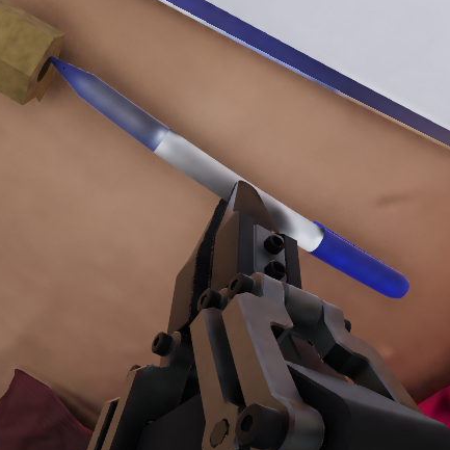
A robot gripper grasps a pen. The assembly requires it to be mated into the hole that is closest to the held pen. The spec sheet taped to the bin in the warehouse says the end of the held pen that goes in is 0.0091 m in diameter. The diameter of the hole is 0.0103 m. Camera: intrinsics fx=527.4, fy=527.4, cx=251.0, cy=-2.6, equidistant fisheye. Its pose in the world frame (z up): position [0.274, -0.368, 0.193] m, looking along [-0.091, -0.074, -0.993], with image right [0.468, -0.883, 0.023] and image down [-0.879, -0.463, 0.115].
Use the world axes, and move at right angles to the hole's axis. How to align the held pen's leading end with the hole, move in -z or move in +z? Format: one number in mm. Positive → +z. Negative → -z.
-1.1
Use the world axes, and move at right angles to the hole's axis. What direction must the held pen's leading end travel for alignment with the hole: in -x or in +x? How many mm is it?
-x, 5.4 mm
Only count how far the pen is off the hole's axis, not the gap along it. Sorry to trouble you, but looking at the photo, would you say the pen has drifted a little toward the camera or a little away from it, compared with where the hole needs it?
toward
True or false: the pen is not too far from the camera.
True
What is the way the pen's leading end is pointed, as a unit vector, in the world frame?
[0.14, 0.99, -0.04]
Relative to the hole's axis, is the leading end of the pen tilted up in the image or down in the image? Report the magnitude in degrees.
Up, 9 degrees
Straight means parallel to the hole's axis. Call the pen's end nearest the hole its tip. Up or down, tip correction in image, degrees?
Down 9°
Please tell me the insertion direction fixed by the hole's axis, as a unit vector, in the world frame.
[0.00, 1.00, 0.00]
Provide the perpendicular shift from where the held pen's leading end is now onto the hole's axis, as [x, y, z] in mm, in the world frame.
[-5.4, 0.0, -1.1]
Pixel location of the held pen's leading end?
(50, 57)
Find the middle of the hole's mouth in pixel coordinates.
(44, 69)
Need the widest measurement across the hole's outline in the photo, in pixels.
29 px
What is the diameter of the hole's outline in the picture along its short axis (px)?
6 px
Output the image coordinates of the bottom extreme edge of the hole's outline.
(37, 82)
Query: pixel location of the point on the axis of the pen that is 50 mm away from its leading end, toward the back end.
(167, 144)
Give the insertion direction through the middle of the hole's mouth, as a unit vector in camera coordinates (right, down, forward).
[-0.88, -0.46, -0.07]
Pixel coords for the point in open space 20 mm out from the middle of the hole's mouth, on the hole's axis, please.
(94, 96)
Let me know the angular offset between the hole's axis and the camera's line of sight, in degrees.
78 degrees
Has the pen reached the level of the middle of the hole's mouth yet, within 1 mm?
Yes
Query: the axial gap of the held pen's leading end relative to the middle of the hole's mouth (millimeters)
0.4 mm
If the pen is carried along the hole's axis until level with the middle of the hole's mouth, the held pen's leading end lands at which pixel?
(49, 56)
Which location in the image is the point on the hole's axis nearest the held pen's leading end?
(45, 69)
